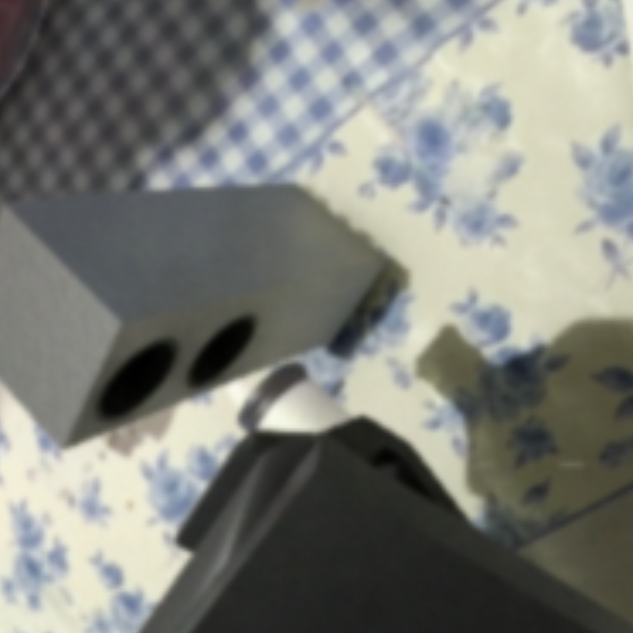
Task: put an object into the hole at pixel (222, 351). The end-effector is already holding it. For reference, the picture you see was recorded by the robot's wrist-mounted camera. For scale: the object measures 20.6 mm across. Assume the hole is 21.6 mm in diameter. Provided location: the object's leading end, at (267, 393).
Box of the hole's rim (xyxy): [191, 319, 252, 383]
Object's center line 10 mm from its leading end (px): (297, 421)
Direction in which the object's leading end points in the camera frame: [-0.72, -0.67, 0.20]
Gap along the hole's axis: 20 mm
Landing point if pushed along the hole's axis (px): (210, 339)
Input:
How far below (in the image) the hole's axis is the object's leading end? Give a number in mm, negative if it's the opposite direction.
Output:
0
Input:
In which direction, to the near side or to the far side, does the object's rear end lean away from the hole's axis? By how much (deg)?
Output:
Near side, 1°
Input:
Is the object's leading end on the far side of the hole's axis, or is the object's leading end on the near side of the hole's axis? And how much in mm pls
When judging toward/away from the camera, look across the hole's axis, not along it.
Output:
Hard to tell from this view: probably between 21 mm to the near side and 9 mm to the near side. I'd look again from closer, or from another side.
